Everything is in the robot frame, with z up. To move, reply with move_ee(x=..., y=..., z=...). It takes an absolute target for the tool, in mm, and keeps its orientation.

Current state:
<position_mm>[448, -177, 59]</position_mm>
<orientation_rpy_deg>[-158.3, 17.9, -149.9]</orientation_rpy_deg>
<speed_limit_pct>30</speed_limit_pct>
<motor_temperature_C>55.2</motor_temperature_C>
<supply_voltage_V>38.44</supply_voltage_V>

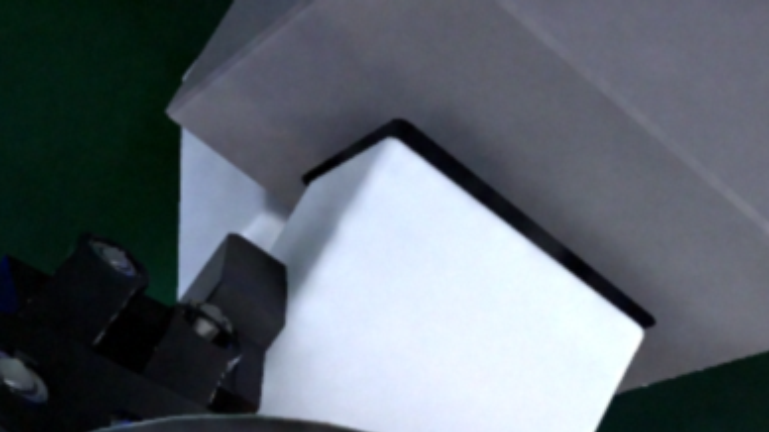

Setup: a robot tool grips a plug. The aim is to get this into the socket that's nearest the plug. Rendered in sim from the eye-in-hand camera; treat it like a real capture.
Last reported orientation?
[-158.3, 17.9, -149.9]
